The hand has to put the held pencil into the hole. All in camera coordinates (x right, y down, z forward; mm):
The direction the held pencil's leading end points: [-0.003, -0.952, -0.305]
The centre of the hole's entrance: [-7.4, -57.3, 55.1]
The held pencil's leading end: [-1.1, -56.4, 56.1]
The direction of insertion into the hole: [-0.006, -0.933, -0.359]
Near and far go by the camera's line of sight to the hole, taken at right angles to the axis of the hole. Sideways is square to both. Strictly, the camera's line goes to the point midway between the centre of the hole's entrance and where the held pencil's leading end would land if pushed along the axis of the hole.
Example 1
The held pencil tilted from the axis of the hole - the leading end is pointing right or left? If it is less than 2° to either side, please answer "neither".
neither
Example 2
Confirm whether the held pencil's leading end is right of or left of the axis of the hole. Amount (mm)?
6 mm right
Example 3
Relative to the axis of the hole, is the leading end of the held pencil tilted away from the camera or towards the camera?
Away
